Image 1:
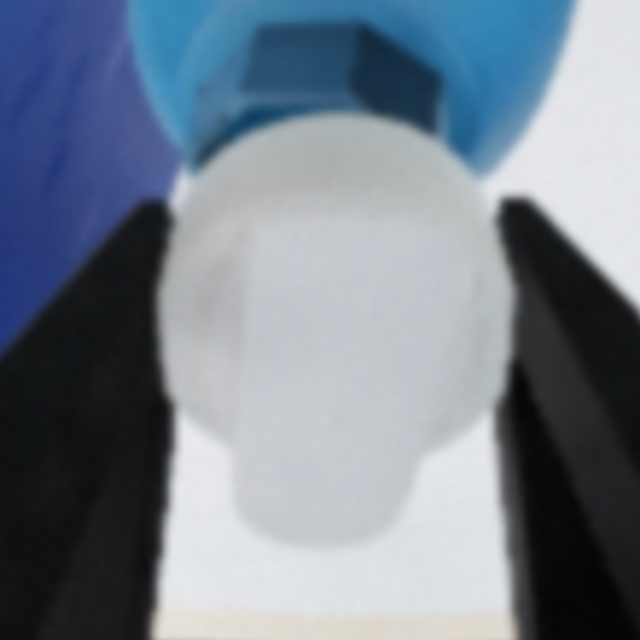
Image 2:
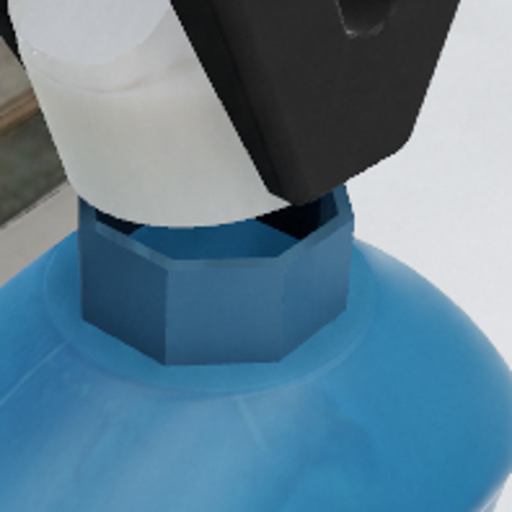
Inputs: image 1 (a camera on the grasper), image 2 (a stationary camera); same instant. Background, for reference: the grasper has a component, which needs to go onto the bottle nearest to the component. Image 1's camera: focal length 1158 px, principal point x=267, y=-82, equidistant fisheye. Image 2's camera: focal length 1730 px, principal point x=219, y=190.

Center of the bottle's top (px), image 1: x=314, y=189
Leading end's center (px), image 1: x=334, y=256
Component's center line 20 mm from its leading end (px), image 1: x=336, y=392
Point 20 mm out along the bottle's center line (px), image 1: x=282, y=353
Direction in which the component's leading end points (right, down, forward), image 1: [0.04, -0.31, 0.95]
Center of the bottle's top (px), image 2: x=213, y=188
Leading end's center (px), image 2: x=228, y=117
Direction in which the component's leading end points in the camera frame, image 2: [0.23, 0.77, 0.60]
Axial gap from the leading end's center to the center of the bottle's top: 4.9 mm
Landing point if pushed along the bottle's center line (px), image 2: x=226, y=162
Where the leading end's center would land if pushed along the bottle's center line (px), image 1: x=340, y=219
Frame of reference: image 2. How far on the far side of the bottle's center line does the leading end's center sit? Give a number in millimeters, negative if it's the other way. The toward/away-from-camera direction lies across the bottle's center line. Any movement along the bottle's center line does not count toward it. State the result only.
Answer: 4.6
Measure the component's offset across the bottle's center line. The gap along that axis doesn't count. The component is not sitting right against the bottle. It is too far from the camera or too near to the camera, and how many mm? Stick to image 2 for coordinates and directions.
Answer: Too far from the camera, by 4.6 mm.
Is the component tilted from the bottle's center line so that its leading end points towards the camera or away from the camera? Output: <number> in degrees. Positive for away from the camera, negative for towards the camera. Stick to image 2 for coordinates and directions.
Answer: 5
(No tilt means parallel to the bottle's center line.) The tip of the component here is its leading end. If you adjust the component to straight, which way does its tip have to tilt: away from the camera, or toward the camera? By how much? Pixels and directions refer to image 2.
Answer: Toward the camera, 5 degrees
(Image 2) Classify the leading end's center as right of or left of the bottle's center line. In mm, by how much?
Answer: Right, 1.1 mm
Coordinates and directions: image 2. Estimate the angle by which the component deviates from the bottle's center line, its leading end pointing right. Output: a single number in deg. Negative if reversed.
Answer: 15
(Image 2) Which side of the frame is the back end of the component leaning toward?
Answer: Left
